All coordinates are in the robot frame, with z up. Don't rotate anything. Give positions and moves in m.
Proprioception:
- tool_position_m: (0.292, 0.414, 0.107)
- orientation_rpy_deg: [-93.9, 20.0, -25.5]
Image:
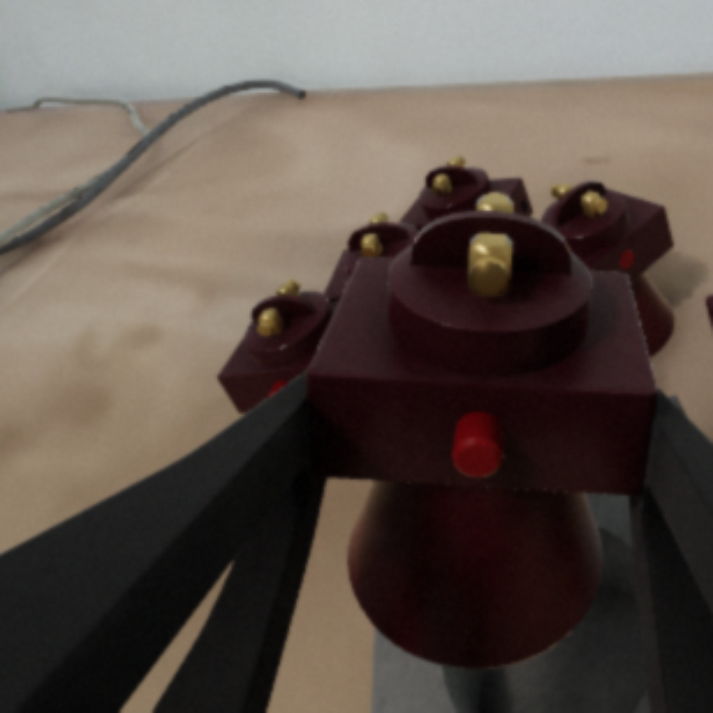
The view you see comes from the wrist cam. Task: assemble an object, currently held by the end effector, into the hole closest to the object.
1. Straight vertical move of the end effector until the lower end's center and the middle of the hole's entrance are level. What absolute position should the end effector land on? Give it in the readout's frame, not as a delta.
(0.292, 0.414, 0.073)
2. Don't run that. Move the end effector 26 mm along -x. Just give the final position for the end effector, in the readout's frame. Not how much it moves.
(0.266, 0.414, 0.107)
